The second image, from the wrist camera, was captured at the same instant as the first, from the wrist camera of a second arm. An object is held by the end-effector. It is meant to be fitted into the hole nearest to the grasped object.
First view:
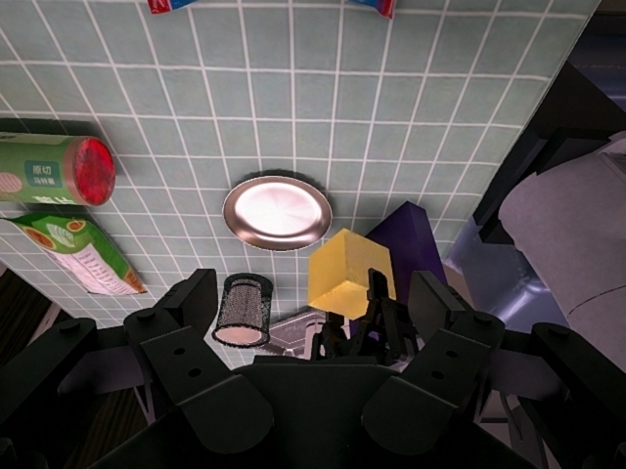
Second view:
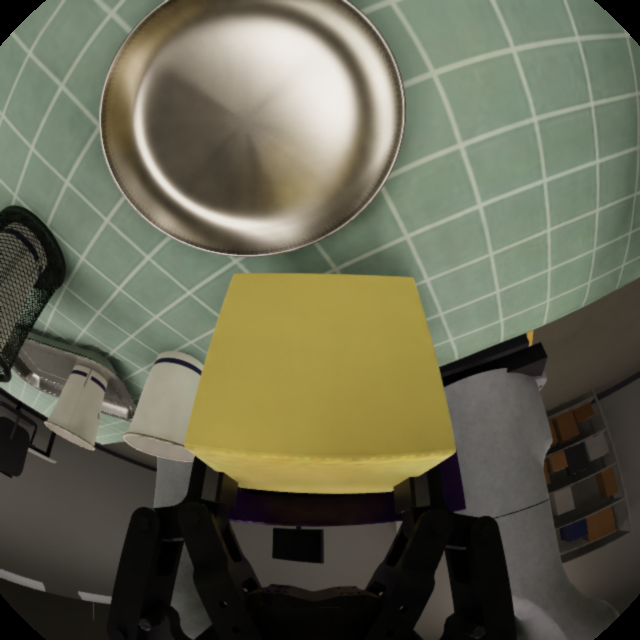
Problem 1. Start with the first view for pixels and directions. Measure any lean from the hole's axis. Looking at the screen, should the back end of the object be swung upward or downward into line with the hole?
downward
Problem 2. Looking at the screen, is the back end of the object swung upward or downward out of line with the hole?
upward
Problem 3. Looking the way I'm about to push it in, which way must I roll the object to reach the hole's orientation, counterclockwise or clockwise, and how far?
Counterclockwise, 2°.
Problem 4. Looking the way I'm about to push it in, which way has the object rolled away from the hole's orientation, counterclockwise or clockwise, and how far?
Clockwise, 2°.
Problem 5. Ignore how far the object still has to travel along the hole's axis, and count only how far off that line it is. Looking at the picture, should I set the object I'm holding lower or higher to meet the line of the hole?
lower
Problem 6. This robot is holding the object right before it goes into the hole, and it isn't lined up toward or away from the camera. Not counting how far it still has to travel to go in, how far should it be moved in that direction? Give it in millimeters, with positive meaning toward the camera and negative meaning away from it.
-2.8 mm
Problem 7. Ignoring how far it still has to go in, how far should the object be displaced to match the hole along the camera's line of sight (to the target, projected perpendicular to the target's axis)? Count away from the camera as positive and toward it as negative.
+2.8 mm
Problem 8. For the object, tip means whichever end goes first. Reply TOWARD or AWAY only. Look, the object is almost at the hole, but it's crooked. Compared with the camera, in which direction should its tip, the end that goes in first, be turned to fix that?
TOWARD
